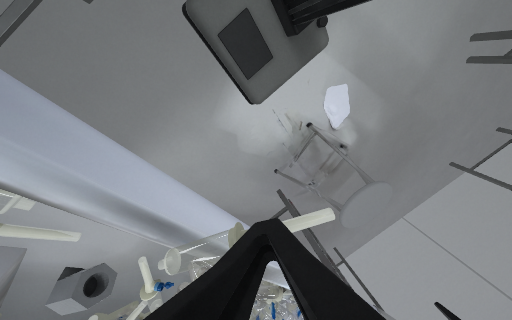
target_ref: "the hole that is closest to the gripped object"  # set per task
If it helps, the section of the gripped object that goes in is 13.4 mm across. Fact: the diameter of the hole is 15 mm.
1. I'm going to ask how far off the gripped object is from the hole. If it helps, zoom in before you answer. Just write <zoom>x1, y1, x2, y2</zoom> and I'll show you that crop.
<zoom>10, 40, 290, 320</zoom>
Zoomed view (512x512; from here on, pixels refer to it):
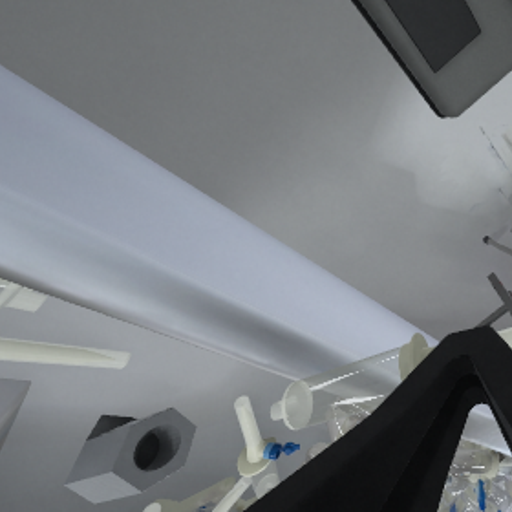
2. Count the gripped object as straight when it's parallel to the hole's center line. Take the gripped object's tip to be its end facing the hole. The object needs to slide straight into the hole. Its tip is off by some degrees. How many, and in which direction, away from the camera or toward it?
14 degrees, toward the camera.
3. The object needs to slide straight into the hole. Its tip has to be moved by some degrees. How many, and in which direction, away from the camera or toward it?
14 degrees, away from the camera.
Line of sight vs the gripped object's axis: 52 degrees
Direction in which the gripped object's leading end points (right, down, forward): [-0.94, 0.32, 0.08]
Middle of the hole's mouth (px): (158, 446)
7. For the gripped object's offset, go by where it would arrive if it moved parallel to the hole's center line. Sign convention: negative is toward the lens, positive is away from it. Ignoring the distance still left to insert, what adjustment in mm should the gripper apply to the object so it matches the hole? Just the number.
6.4
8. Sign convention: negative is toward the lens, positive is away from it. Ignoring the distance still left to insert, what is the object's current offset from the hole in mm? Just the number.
-6.4
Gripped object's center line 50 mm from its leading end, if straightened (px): (412, 370)
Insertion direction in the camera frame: [-0.87, 0.40, 0.30]
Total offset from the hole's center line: 6.4 mm
